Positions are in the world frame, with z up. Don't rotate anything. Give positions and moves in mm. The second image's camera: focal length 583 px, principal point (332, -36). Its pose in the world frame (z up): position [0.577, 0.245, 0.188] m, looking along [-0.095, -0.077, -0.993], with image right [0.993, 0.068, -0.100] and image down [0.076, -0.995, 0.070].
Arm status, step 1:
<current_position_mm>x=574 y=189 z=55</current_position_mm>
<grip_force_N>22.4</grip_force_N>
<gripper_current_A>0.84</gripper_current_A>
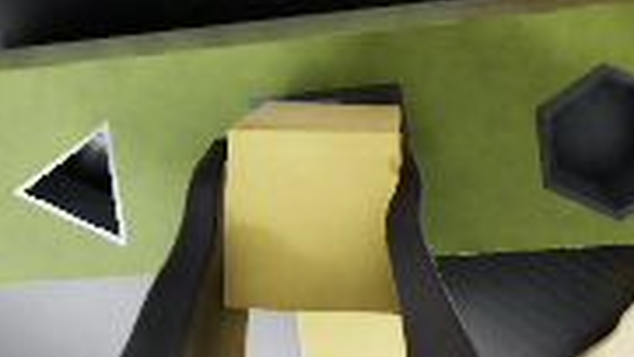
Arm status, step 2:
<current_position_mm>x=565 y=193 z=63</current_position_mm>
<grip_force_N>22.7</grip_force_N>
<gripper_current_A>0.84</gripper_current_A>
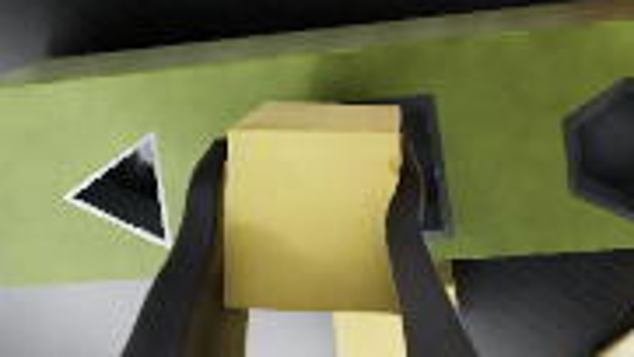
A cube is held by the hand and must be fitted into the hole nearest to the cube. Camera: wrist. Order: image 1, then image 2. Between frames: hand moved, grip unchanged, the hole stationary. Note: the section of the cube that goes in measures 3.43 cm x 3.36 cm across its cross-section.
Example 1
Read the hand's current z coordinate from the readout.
63 mm

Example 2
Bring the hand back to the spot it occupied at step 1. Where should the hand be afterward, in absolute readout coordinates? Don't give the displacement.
x=574 y=189 z=55
